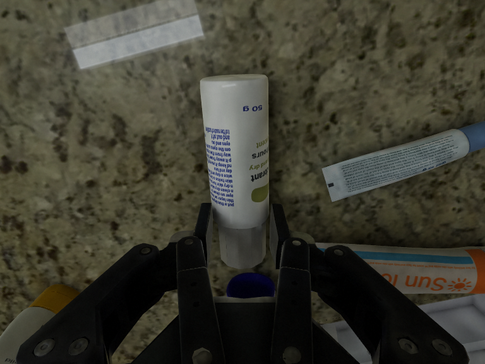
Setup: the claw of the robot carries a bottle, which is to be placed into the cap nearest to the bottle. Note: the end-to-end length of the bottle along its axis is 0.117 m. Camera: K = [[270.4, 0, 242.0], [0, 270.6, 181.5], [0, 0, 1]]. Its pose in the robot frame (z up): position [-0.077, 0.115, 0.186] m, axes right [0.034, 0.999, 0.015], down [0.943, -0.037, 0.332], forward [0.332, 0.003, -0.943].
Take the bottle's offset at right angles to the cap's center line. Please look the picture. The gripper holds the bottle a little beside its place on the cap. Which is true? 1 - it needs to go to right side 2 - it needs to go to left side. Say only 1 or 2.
1

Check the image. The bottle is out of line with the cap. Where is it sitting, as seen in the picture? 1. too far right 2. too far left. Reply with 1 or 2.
2

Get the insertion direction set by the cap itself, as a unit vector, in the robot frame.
[1.00, 0.00, 0.01]

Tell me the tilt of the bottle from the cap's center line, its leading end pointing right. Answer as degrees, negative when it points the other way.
+0.4

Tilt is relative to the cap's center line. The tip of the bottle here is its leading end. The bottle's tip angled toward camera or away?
away

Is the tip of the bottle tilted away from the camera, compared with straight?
Yes

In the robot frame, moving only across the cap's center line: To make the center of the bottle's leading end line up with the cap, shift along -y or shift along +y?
+y

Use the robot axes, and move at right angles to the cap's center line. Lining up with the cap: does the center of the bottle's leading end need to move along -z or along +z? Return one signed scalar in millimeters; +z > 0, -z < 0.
-1.5

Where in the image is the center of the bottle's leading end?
(242, 252)

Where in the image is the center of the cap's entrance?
(250, 287)

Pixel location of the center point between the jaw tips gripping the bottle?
(240, 216)

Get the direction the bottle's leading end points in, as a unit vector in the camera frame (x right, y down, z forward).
[0.04, 0.90, 0.44]

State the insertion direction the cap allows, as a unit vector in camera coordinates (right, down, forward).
[0.03, 0.95, 0.32]

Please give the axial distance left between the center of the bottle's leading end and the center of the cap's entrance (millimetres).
32.0

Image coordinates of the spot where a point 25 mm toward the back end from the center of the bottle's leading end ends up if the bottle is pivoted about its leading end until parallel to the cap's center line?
(241, 221)

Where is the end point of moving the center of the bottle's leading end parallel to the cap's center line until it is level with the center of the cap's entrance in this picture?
(244, 289)
